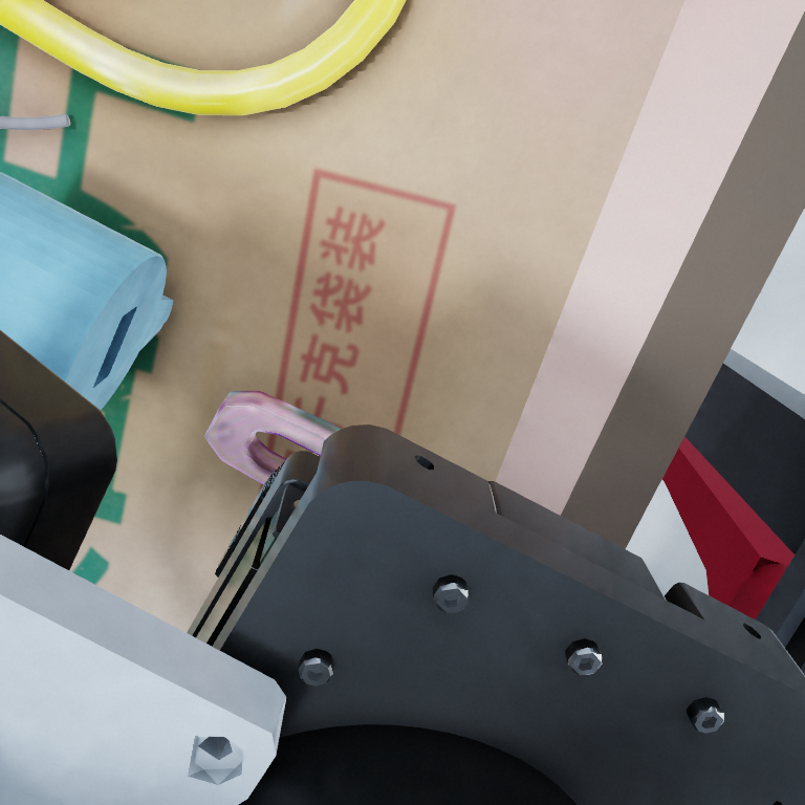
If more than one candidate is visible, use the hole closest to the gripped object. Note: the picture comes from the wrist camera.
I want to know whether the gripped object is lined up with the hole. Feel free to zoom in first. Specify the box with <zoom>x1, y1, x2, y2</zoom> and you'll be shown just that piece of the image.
<zoom>20, 200, 330, 510</zoom>
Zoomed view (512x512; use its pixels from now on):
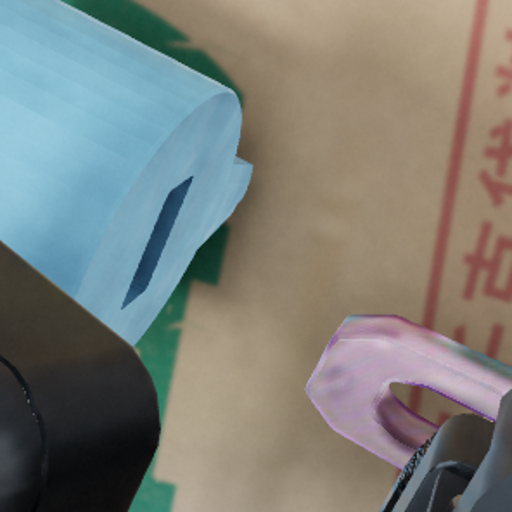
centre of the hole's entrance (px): [157, 242]
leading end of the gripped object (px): [325, 352]
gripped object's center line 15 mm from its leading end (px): [418, 400]
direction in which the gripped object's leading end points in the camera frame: [-0.87, -0.47, -0.15]
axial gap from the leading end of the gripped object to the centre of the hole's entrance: 28.0 mm
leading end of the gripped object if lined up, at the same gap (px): [336, 332]
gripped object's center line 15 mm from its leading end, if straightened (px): [419, 398]
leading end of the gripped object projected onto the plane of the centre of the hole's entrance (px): [144, 262]

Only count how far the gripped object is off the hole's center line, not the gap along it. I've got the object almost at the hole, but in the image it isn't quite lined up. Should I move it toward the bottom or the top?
top

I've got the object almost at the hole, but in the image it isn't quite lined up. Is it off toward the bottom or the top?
bottom

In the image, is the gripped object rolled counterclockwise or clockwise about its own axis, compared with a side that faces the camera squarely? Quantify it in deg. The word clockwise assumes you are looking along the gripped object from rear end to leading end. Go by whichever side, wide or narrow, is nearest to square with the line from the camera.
counterclockwise, 26 degrees

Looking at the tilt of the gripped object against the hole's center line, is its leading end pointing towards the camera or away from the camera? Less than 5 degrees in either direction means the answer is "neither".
neither
